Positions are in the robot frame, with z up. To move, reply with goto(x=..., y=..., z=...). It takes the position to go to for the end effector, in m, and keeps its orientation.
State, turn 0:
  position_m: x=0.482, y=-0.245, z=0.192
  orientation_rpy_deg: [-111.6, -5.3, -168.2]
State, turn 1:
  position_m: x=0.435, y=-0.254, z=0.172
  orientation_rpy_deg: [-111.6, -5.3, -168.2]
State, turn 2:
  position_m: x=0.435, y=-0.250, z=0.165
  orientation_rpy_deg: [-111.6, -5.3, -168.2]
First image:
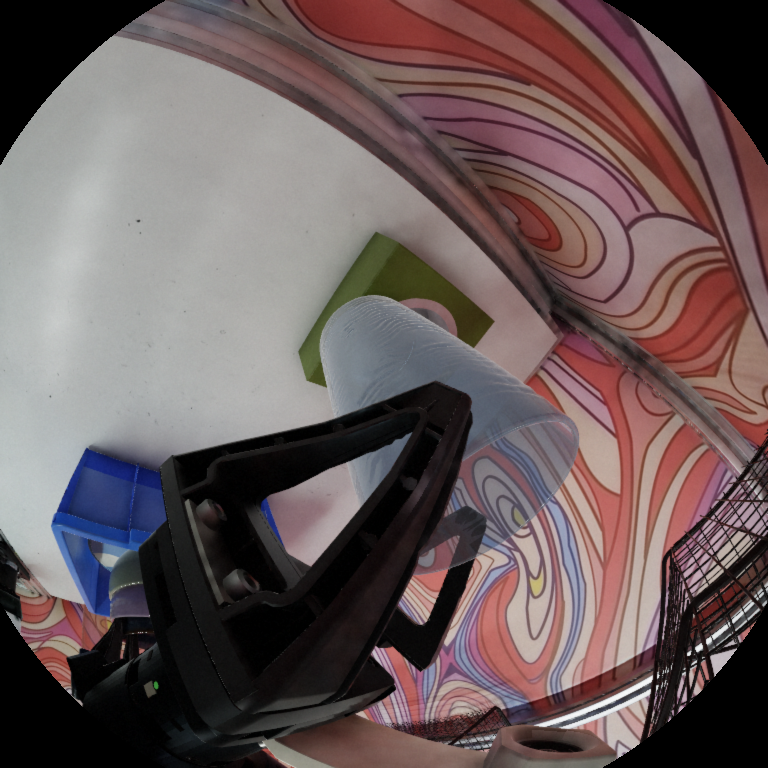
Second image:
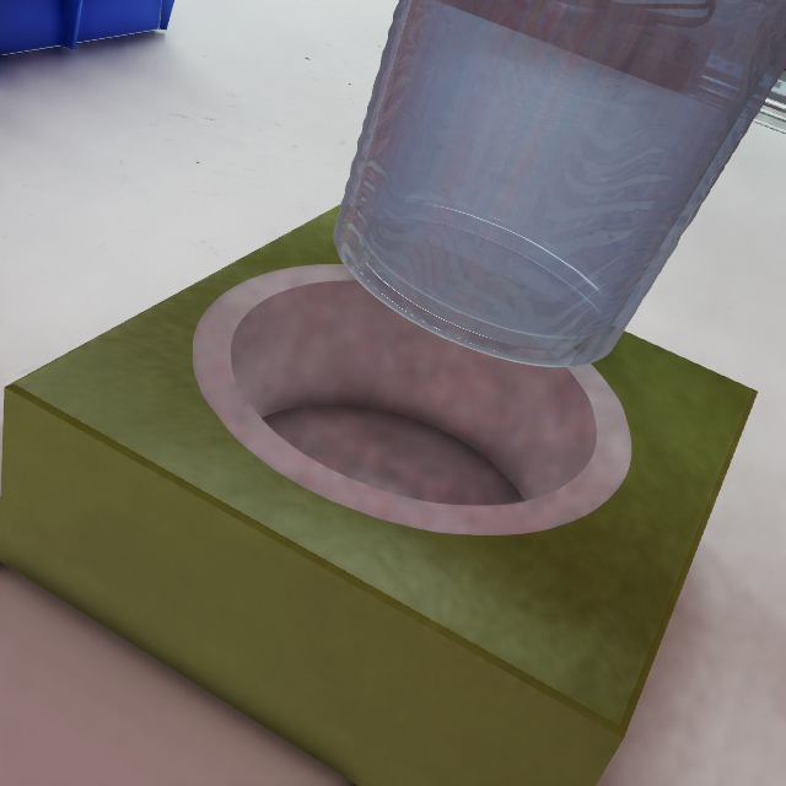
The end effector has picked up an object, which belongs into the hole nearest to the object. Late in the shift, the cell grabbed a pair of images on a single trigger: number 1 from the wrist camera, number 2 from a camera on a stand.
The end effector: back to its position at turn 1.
goto(x=0.435, y=-0.254, z=0.172)
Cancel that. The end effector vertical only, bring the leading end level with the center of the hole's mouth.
goto(x=0.435, y=-0.250, z=0.160)
